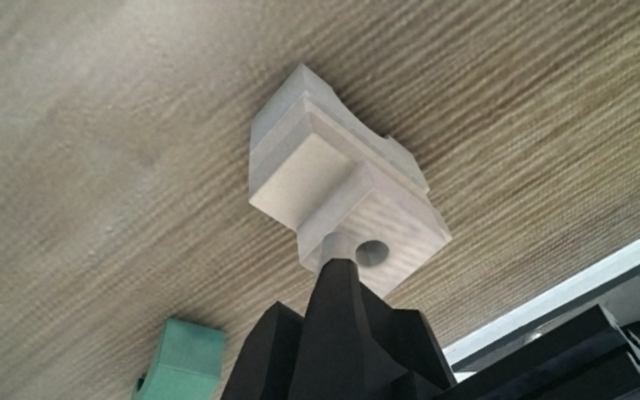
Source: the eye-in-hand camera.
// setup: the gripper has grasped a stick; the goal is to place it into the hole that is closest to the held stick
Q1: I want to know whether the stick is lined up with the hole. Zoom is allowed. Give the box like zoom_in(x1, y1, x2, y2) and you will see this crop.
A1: zoom_in(250, 130, 440, 320)
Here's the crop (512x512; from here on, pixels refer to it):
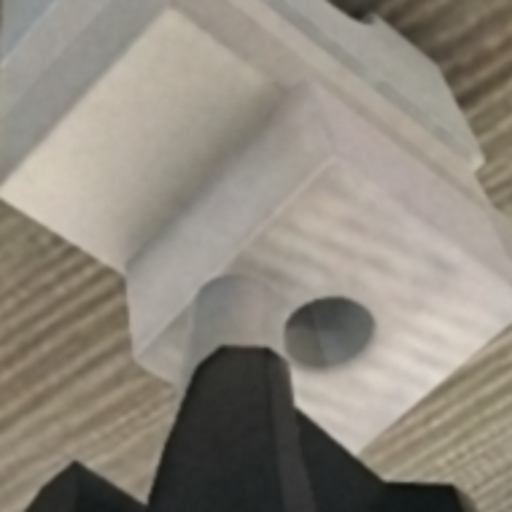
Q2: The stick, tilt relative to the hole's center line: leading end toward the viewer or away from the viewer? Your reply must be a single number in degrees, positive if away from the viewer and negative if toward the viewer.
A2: 5.2
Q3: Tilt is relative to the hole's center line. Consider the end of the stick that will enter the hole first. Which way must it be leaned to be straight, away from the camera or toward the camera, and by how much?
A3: Toward the camera, 5.2°
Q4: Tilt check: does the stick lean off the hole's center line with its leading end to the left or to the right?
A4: right
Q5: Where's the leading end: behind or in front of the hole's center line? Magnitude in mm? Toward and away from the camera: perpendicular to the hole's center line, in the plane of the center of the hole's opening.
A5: in front, 7.7 mm
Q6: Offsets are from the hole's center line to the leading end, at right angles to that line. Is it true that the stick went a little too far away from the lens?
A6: No
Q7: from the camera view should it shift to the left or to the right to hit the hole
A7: to the right
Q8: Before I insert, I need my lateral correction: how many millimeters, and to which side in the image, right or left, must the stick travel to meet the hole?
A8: 8.2 mm, right
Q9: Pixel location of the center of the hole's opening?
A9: (328, 337)
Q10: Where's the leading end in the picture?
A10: (237, 311)
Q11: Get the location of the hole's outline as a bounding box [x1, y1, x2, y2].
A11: [281, 300, 375, 373]
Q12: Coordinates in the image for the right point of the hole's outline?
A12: (375, 326)
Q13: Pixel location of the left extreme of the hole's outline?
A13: (282, 348)
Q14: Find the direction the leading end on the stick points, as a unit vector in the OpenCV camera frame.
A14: [0.09, -0.51, 0.86]
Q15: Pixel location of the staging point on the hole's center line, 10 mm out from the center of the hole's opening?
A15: (347, 404)
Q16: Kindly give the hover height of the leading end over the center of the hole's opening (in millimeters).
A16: 2.0 mm
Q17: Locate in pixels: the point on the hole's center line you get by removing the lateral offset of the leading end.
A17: (332, 350)
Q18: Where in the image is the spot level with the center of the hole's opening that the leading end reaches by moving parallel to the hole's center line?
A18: (235, 298)
